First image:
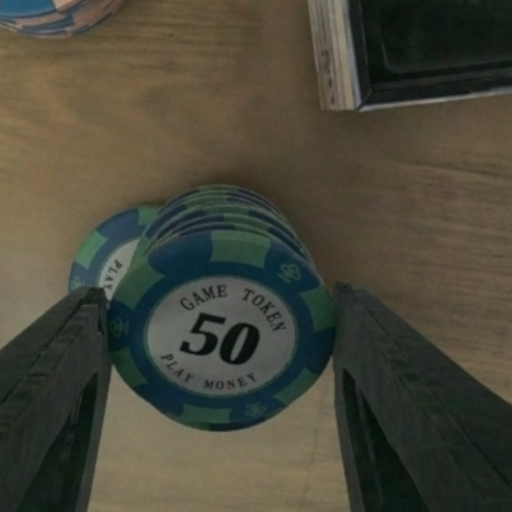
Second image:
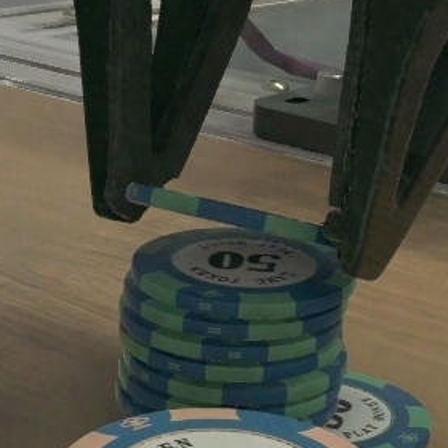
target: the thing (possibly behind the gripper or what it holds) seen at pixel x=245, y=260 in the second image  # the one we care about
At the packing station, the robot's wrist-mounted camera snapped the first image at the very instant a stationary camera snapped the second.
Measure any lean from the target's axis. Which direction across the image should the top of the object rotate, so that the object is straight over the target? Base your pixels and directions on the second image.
Left

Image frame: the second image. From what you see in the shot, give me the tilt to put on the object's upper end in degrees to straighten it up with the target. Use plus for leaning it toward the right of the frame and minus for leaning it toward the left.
-9°

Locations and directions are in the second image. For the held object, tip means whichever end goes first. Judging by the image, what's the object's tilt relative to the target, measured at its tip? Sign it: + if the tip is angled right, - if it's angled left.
-9°

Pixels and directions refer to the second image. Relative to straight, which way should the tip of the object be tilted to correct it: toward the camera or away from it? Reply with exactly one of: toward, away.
away

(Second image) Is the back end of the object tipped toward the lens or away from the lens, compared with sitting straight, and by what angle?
Away from the lens, 18°

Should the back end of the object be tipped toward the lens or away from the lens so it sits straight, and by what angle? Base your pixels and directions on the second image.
Toward the lens, 18°

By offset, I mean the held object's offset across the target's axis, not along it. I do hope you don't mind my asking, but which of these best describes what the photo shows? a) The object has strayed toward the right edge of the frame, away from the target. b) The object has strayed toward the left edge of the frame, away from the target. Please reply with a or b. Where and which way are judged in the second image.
b

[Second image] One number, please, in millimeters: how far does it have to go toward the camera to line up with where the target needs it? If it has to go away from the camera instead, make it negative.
-3.4 mm

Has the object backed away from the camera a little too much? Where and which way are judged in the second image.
No

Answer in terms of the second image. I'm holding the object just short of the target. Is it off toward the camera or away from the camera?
It's off toward the camera.
